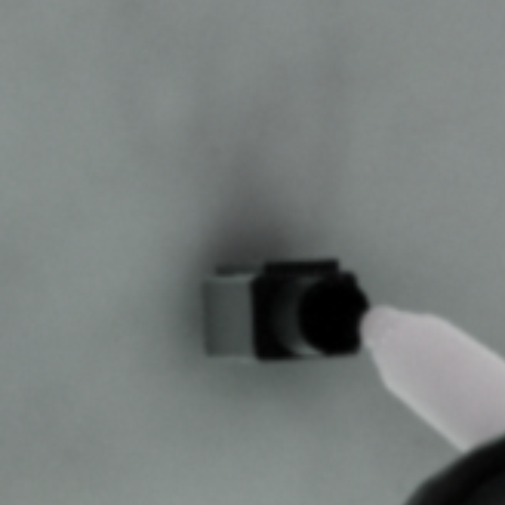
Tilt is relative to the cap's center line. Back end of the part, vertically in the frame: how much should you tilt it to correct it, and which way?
13.5°, up
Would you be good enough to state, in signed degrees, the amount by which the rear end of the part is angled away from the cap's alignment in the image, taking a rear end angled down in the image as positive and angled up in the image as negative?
+13.5°
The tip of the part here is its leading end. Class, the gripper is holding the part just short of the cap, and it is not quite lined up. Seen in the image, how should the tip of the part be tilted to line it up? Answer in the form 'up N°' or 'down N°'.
down 13.5°
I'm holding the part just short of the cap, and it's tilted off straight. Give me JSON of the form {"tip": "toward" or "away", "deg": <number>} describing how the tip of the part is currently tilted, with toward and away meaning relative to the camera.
{"tip": "away", "deg": 2.3}
